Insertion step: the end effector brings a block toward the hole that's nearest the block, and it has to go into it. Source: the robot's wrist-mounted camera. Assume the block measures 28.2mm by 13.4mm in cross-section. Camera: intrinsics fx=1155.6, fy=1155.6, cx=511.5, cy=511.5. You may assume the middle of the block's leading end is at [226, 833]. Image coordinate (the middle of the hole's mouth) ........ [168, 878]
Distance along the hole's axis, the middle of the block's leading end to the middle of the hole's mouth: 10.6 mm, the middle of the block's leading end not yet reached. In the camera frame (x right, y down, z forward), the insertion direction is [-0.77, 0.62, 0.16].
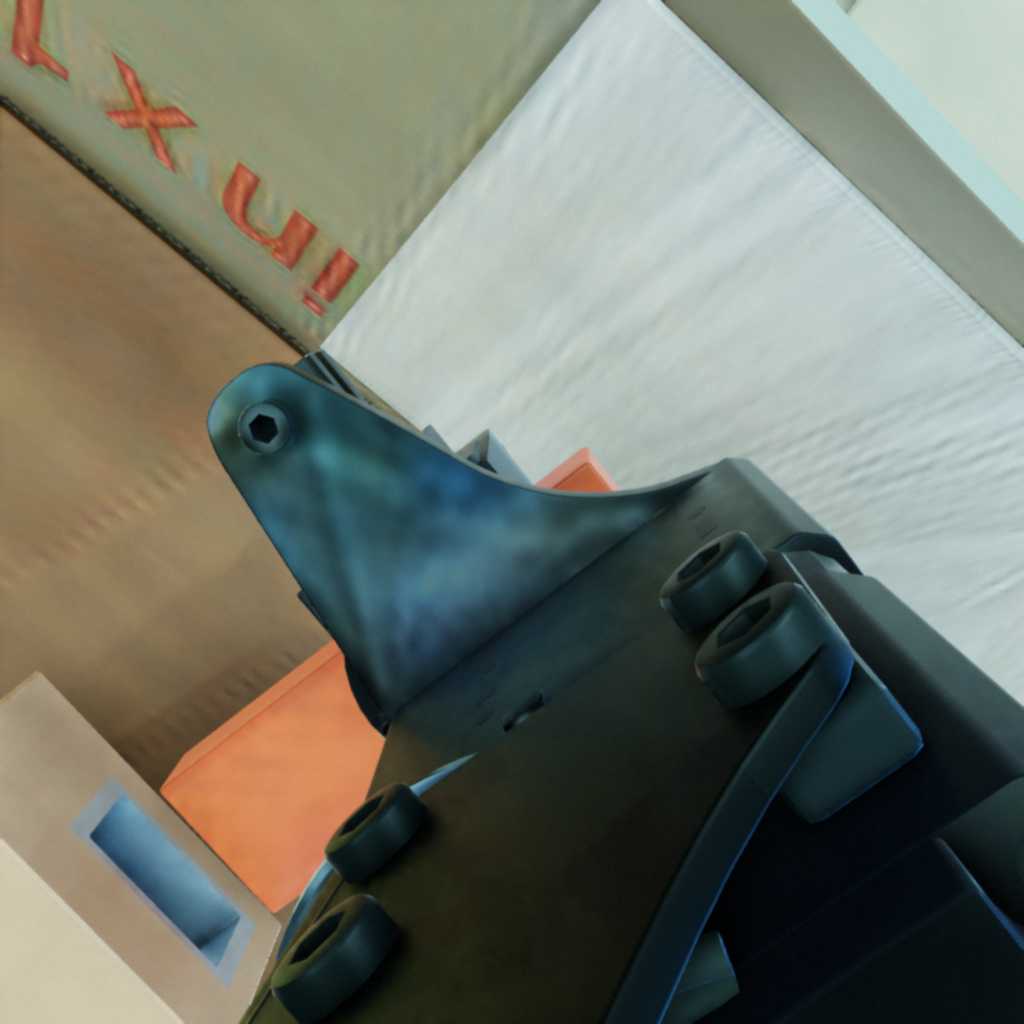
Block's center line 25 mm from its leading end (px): [339, 749]
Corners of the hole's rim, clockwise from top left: [122, 793], [241, 916], [217, 968], [88, 836]
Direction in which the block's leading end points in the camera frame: [-0.78, 0.60, 0.17]
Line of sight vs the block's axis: 60°
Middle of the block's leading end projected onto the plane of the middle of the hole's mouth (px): [181, 869]
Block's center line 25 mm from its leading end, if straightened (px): [337, 745]

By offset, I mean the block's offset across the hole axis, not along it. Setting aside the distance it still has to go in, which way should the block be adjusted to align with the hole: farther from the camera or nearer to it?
Nearer

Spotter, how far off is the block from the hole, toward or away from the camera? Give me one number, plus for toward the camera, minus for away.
-4 mm

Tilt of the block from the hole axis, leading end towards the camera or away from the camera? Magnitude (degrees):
Away, 1°

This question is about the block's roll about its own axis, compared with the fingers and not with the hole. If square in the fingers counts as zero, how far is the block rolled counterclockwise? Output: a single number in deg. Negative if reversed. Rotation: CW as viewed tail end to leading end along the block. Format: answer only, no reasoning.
1

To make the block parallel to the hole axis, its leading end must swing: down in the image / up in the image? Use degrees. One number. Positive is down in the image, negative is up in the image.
1

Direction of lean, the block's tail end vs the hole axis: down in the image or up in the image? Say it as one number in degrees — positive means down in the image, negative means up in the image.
1
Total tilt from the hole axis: 2°
